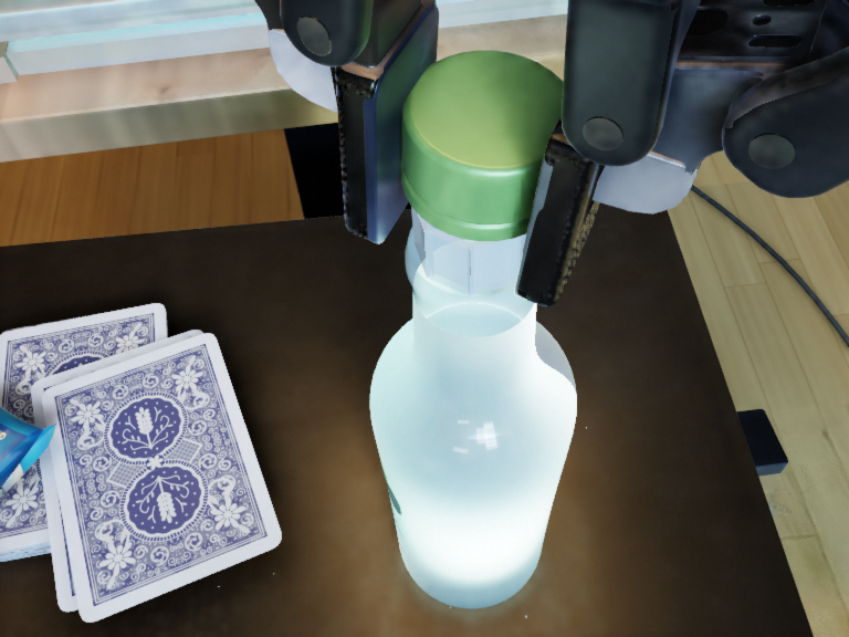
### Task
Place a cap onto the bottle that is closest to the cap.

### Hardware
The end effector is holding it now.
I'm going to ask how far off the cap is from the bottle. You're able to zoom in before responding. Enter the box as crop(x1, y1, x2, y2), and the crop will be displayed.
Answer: crop(390, 70, 640, 320)
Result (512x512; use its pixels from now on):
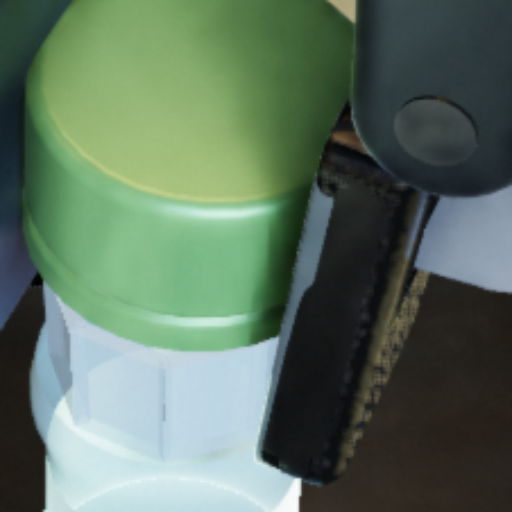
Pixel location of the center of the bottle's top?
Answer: (176, 264)
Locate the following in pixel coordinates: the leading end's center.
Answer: (189, 220)
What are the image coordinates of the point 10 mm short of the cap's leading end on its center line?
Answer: (200, 133)
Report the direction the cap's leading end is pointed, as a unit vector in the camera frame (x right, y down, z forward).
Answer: [-0.03, 0.53, 0.85]
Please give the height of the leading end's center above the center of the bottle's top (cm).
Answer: 0.2
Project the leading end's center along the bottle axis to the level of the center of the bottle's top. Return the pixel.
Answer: (188, 236)
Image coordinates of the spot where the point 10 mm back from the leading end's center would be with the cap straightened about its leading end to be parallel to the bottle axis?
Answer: (191, 128)
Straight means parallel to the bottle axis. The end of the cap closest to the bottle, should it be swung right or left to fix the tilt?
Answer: It should be swung right.
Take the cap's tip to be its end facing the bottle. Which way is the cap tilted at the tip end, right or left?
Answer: Left
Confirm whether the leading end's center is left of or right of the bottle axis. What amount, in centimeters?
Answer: 0.1 cm right
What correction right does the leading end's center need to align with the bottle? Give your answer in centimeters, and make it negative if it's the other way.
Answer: -0.1
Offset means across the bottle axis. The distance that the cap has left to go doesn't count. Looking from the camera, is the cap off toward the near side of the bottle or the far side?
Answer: Far side
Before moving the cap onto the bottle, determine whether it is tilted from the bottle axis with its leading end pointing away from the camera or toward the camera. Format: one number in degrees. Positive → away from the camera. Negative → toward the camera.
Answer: 3.0
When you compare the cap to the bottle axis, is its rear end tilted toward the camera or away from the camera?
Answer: Toward
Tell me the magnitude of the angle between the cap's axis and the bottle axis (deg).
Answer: 5.0
